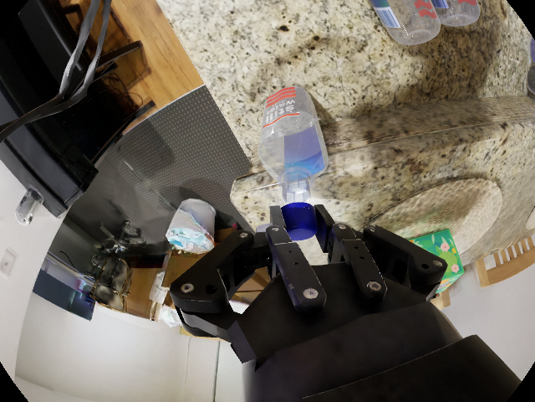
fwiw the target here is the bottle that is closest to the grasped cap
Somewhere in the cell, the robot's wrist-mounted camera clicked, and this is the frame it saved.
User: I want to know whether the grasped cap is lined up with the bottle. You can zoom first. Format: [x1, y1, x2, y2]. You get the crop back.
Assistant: [230, 160, 330, 260]
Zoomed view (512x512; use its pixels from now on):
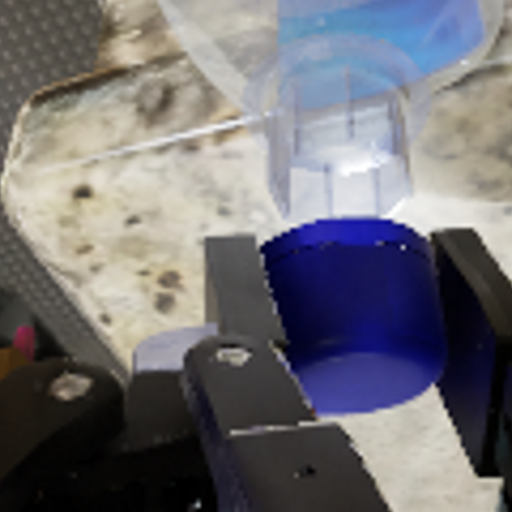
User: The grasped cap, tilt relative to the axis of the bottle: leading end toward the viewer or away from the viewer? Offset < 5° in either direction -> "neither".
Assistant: toward
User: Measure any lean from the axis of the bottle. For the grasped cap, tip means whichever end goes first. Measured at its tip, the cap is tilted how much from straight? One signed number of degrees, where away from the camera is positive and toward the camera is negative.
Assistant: -9°
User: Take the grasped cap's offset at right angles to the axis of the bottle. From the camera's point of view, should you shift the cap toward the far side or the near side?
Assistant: The near side
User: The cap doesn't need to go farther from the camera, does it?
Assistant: No, it doesn't.
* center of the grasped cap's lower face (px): (340,264)
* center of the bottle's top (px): (340,190)
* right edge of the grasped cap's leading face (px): (432,254)
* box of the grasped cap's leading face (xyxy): [246, 214, 433, 307]
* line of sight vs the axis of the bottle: 49°
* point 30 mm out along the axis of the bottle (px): (347,348)
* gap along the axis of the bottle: 12.7 mm
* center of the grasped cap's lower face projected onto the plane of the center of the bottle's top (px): (337,202)
